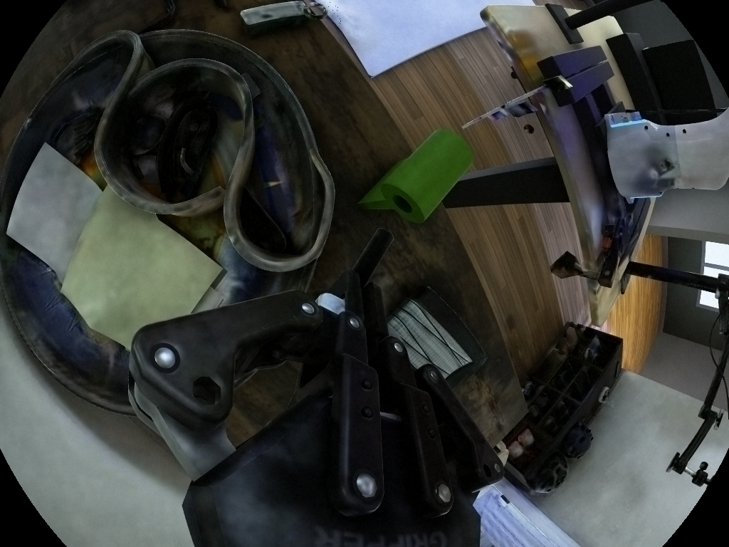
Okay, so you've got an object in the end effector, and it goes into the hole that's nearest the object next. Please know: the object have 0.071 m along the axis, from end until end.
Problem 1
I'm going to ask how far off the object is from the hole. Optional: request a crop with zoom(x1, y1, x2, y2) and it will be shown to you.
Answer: zoom(300, 160, 430, 290)
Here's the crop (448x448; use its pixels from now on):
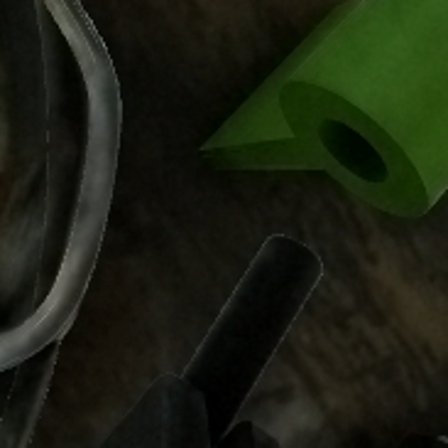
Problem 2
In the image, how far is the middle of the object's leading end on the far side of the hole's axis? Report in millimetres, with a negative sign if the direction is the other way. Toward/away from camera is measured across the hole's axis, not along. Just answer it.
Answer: -5
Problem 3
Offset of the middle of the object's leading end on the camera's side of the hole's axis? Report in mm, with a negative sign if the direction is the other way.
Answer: +5
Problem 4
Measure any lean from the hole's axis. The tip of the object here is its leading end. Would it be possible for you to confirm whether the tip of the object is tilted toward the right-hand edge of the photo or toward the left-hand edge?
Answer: It is tilted toward the left-hand edge.
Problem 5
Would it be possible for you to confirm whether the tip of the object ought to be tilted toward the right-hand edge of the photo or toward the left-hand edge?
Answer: It ought to be tilted toward the right-hand edge.
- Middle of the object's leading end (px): [299, 247]
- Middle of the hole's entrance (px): [351, 151]
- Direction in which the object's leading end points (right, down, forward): [0.53, -0.85, 0.07]
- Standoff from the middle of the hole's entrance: 19 mm
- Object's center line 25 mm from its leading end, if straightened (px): [192, 370]
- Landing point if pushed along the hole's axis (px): [377, 159]
